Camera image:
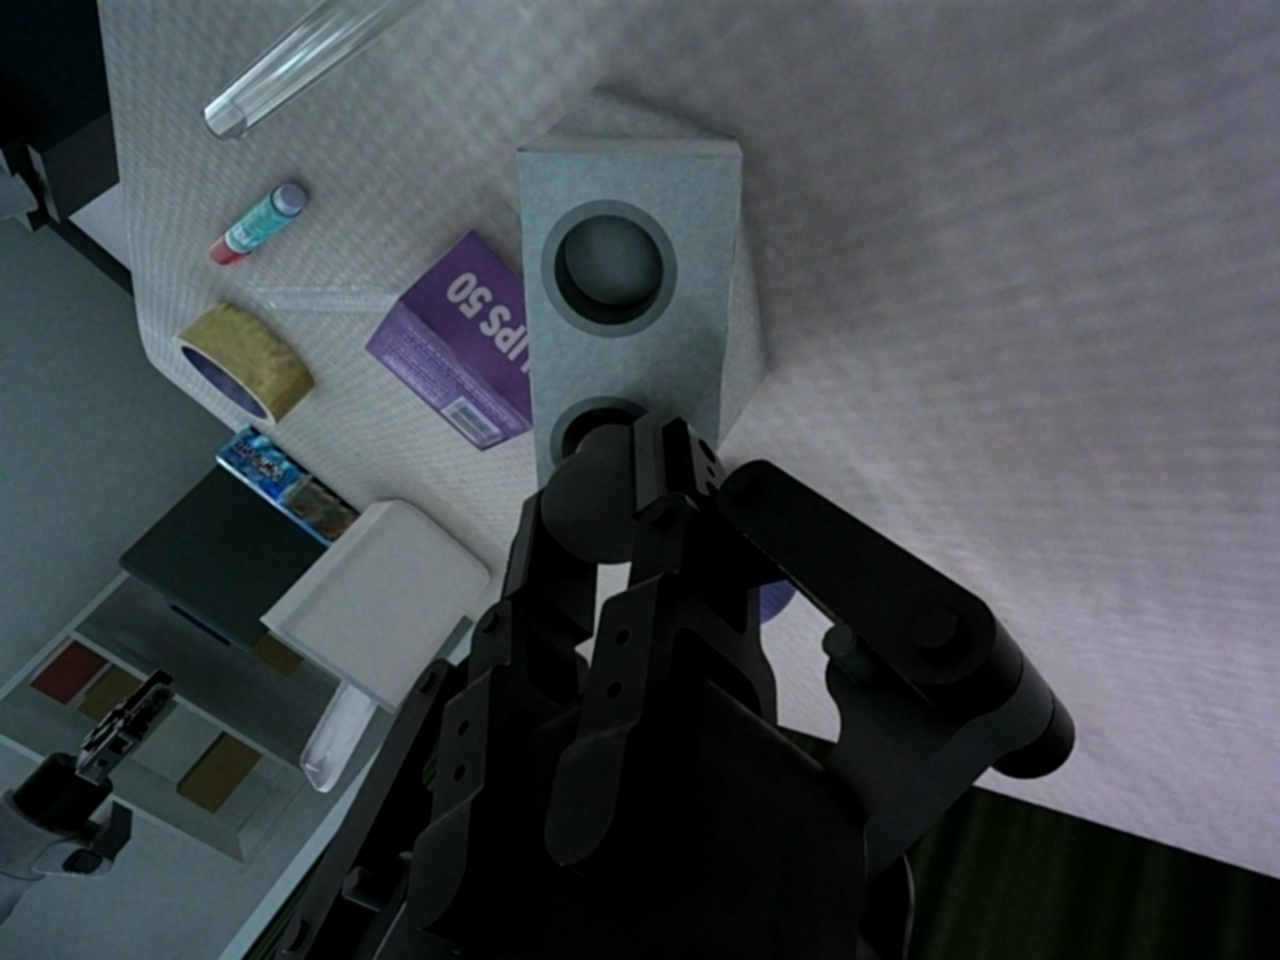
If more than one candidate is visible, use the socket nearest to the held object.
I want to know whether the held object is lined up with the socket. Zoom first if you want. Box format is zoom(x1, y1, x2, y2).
zoom(510, 370, 740, 600)
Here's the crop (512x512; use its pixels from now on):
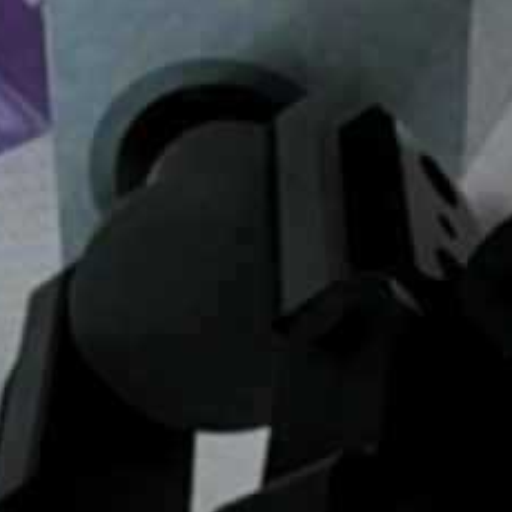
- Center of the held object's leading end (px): [237, 196]
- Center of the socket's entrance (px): [220, 179]
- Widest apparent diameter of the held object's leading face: 177 px
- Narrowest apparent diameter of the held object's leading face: 153 px
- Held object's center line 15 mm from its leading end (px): [223, 260]
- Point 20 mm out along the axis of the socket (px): [201, 266]
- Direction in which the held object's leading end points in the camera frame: [0.07, -0.51, 0.86]
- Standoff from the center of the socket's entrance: 3.0 mm
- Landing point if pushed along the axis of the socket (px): [239, 184]
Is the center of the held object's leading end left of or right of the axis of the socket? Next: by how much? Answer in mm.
Right, 2.4 mm
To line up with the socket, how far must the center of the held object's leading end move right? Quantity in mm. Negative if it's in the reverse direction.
-2.4
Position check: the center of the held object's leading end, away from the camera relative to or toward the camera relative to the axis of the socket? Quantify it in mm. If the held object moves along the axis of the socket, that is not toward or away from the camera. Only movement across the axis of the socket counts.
Away, 0.1 mm
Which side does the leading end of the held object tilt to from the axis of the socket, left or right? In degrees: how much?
0 degrees
